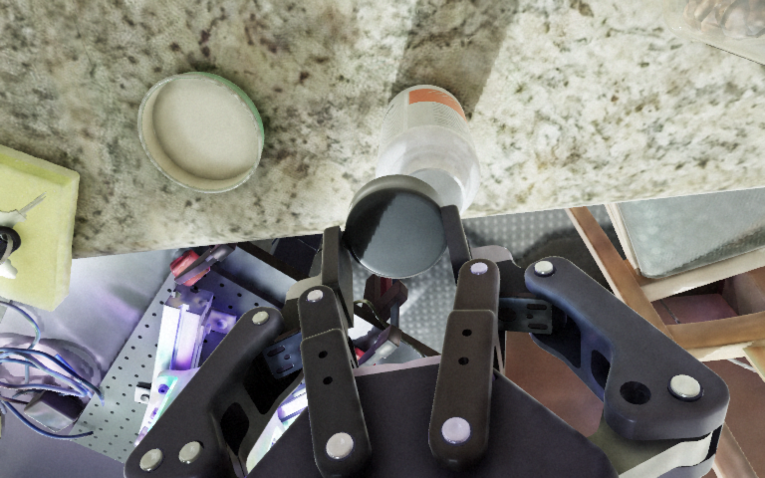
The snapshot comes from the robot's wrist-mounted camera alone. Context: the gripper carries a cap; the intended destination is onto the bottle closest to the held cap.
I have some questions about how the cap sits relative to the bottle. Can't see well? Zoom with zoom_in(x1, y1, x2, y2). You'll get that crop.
zoom_in(320, 110, 550, 340)
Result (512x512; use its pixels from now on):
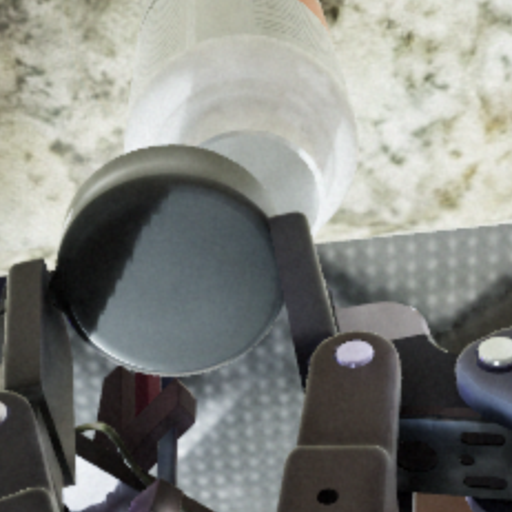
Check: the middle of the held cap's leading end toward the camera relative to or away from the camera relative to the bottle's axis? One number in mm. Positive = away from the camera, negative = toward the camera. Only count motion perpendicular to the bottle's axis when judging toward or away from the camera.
-2
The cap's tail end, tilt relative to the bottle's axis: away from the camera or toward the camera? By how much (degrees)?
0 degrees
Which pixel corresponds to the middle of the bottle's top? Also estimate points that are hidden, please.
(245, 204)
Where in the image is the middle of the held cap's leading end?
(171, 245)
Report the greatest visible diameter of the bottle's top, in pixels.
161 px
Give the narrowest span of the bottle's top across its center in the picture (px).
142 px
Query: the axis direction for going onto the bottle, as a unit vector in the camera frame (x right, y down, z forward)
[0.04, -0.51, 0.86]
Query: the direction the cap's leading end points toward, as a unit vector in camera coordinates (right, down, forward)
[0.03, -0.51, 0.86]
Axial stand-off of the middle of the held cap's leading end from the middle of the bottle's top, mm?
20 mm
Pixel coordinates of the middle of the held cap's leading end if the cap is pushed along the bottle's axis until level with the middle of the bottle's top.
(173, 195)
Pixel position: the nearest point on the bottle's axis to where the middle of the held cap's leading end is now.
(249, 254)
